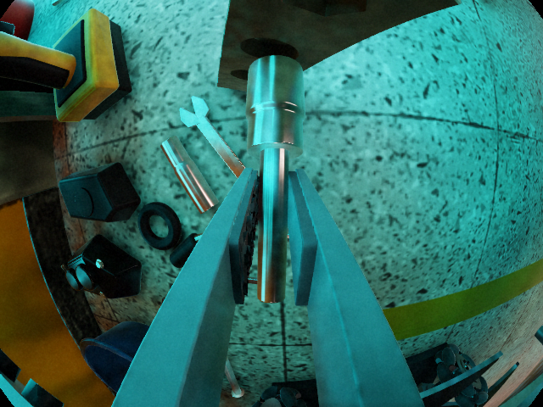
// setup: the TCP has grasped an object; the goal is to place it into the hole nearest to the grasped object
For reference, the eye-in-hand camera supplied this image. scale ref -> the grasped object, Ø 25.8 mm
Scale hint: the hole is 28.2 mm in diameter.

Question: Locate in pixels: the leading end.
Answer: x=275, y=71

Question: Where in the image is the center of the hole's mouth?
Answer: x=269, y=50

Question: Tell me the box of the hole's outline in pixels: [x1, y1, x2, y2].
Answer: [239, 37, 299, 61]

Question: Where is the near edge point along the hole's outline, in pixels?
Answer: x=270, y=38

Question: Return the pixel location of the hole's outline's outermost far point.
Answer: x=268, y=60

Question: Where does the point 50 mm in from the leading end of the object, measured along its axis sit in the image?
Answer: x=274, y=171

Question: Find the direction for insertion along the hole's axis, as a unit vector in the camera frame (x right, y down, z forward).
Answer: [0.17, -0.95, -0.27]

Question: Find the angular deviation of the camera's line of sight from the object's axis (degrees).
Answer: 51 degrees

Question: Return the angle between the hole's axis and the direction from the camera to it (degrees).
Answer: 68 degrees

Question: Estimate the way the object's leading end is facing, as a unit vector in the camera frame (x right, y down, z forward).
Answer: [0.01, -1.00, 0.09]

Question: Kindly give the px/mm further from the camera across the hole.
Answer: 0.7

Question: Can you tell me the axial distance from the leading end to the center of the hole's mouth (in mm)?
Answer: 10 mm

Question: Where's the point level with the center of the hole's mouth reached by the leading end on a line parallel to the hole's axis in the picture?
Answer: x=279, y=54

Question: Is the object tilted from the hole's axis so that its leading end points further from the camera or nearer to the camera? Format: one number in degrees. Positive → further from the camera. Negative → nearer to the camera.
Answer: 22

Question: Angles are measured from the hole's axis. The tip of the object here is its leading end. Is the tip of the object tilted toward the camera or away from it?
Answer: away

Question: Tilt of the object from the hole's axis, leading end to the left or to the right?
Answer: Left

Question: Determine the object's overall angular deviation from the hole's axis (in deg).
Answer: 23 degrees
